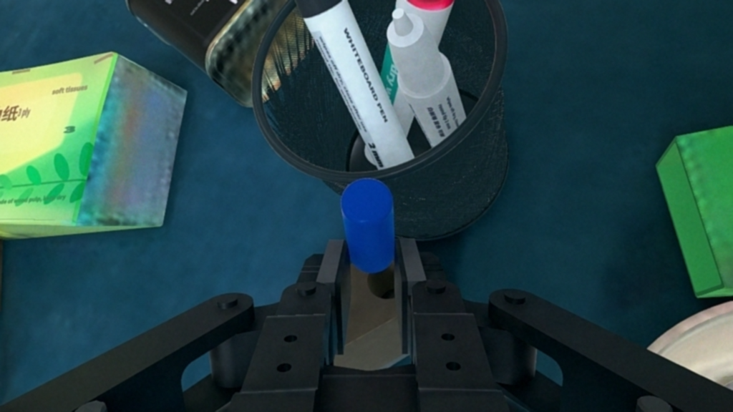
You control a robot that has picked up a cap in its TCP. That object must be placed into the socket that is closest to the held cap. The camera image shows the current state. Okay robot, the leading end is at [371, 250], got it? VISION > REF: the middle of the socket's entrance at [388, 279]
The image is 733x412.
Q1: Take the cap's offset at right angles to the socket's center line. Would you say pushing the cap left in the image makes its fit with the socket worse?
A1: Yes
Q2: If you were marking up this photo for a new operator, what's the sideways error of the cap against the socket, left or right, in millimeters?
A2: Left, 2.3 mm
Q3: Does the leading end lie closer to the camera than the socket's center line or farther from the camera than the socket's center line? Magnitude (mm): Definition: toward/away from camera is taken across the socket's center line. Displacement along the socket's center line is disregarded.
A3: 1.9 mm closer
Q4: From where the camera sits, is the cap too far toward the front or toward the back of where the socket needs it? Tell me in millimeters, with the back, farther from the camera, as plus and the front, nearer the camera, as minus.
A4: -1.9 mm
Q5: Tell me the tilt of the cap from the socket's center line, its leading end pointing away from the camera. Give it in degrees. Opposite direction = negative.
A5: 14
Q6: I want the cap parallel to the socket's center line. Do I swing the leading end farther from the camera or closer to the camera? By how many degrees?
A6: 14° closer
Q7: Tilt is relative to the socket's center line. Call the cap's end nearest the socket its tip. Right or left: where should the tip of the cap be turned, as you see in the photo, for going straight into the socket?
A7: right
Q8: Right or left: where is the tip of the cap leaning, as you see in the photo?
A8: left
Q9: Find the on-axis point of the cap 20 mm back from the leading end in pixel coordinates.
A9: [369, 229]
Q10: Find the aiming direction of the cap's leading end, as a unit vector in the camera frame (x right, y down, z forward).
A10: [0.04, 0.42, 0.91]
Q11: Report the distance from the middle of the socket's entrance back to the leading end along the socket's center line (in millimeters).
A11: 26.5
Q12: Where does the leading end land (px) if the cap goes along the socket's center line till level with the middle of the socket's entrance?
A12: [384, 285]
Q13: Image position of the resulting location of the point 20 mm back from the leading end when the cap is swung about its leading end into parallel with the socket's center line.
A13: [360, 218]
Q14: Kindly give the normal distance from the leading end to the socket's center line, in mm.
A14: 3.0
